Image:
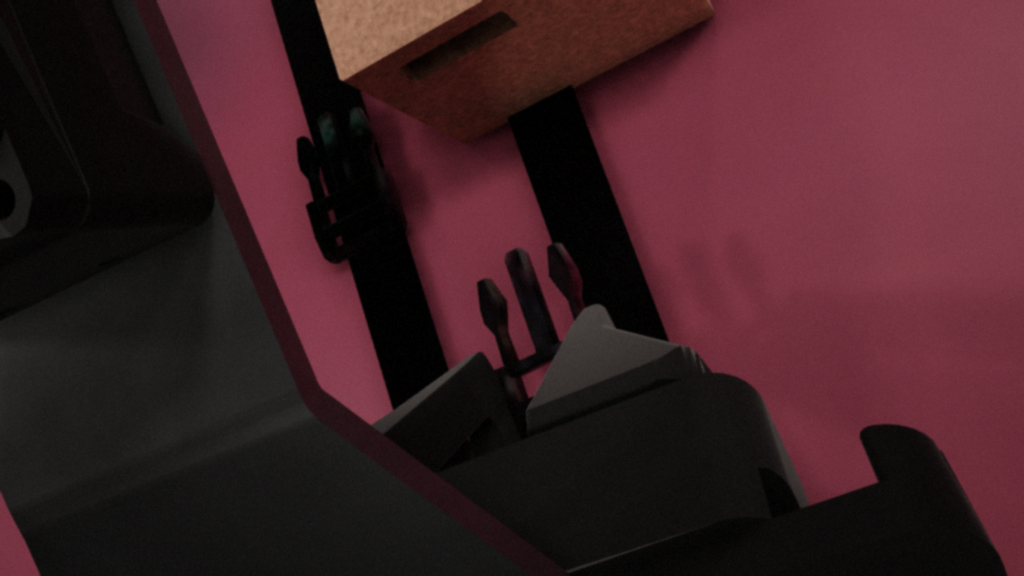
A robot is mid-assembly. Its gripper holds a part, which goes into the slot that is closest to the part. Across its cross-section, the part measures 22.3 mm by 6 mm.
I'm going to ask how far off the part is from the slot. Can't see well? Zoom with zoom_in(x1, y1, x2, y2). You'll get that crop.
zoom_in(180, 0, 690, 510)
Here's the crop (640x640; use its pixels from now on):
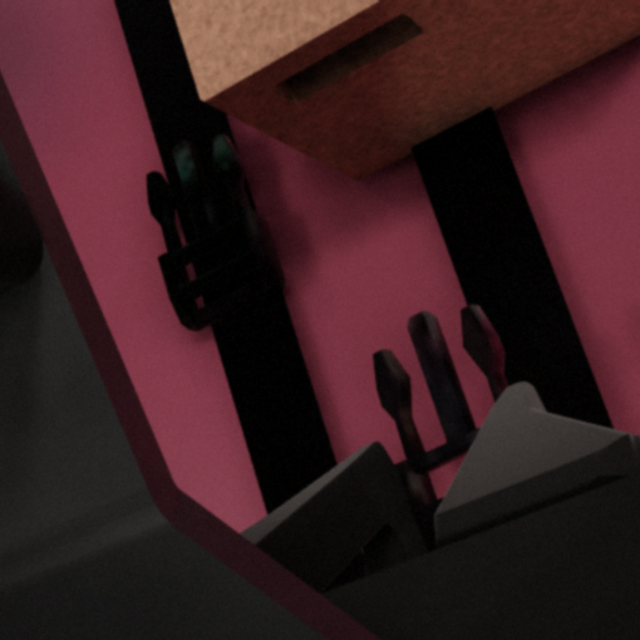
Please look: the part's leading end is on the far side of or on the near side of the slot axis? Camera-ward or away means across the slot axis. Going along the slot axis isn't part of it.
Far side
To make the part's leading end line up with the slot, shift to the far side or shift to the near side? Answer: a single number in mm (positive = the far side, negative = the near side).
-10
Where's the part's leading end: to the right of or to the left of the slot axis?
Left
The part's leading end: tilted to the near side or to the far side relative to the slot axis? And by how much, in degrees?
Far side, 1°
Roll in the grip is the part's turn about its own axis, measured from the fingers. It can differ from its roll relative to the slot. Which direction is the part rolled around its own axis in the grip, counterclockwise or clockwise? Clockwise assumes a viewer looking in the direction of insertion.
Counterclockwise
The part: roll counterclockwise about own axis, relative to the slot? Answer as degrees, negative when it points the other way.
+5
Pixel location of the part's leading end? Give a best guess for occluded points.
[419, 315]
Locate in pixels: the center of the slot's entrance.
[347, 60]
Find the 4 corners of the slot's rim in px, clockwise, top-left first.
[269, 88], [403, 12], [425, 31], [295, 103]
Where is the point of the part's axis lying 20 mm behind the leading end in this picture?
[462, 436]
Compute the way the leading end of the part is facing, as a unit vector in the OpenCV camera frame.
[-0.32, -0.91, 0.26]
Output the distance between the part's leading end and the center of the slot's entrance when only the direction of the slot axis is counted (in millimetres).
40 mm
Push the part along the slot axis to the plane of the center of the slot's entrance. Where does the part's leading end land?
[343, 93]
